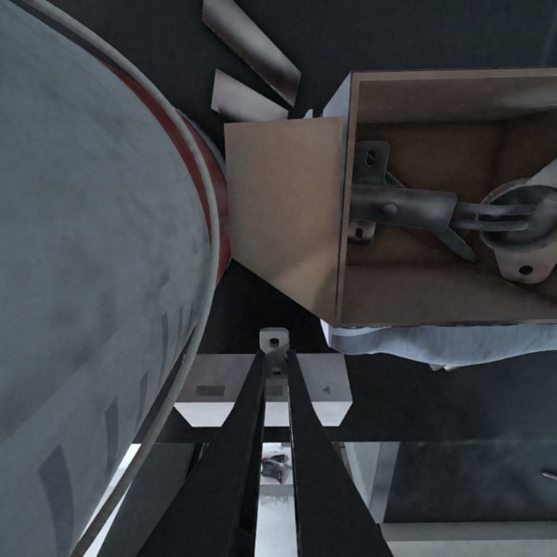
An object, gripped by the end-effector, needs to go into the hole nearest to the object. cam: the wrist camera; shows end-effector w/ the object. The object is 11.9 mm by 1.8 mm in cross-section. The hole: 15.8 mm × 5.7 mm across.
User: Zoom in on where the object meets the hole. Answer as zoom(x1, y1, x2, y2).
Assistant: zoom(210, 310, 330, 430)
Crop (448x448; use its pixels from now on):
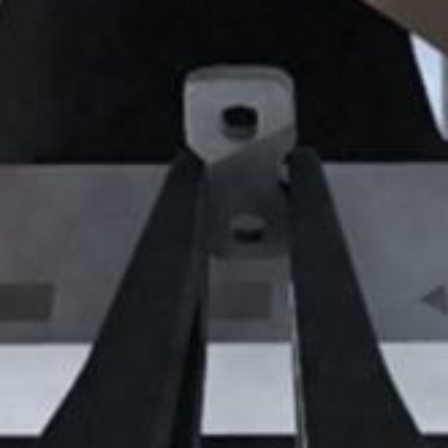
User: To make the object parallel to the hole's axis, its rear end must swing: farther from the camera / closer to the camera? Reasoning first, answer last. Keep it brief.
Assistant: If it were straight, the object would be seen about 23° from end-on
It's seen about 27° from end-on
Its rear end leans 27 - 23 = 4° farther from the camera, so its leading end points closer to the camera
Answer: closer
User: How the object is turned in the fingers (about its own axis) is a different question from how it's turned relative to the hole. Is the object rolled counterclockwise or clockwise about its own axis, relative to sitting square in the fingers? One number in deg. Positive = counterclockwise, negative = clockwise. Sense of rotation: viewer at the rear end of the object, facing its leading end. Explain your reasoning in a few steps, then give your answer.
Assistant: Across its leading end, its midline runs from (209, 254) to (290, 254)
Square in the fingers, that would run from (209, 254) to (290, 254)
So it's rolled about 0°
Answer: 0
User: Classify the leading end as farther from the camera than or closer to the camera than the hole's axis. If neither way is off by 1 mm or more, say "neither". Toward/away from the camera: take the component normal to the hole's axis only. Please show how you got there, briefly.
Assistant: Leading end at (249, 254), hole at (218, 300)
Gap along the axis ≈ 23.2 mm
Pushed straight in, it lands at (251, 319)
Its miss has a component of 21.7 px closer to the camera
Scale that way ≈ 6.96 px/mm
Offset = 21.7 / 6.96 = 3.1 mm
Answer: closer
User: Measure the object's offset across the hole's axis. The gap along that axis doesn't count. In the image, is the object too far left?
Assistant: No
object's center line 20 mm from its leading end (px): (244, 171)
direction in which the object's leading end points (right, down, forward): [0.03, 0.74, 0.68]
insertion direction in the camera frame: [0.01, 0.69, 0.72]
